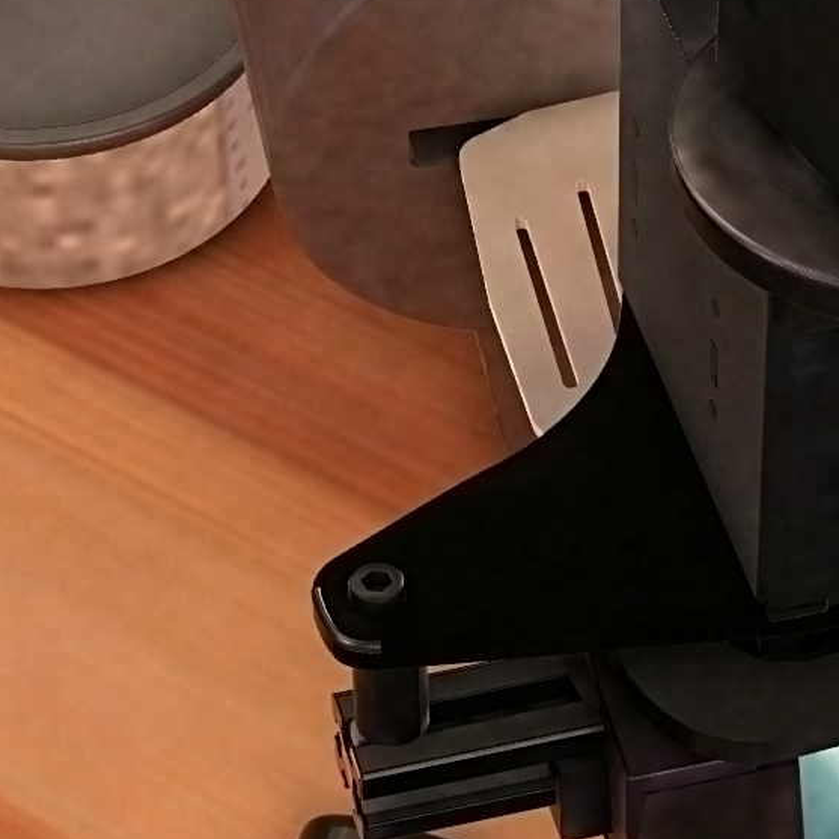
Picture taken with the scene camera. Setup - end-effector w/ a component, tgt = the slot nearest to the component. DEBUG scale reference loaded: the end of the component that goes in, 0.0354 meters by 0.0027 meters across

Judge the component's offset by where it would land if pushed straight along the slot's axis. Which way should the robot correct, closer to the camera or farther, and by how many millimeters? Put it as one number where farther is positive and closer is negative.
+3.7 mm

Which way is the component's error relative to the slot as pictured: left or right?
Right

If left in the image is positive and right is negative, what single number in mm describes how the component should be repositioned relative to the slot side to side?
+3.1 mm

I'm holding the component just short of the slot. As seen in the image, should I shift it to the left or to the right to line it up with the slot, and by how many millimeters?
To the left, 3.1 mm

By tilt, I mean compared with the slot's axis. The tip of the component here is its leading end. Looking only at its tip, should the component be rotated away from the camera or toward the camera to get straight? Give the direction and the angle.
Away from the camera, 2°

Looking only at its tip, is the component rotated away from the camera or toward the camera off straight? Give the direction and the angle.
Toward the camera, 2°

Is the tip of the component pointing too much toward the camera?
Yes

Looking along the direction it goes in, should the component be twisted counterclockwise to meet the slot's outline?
No.
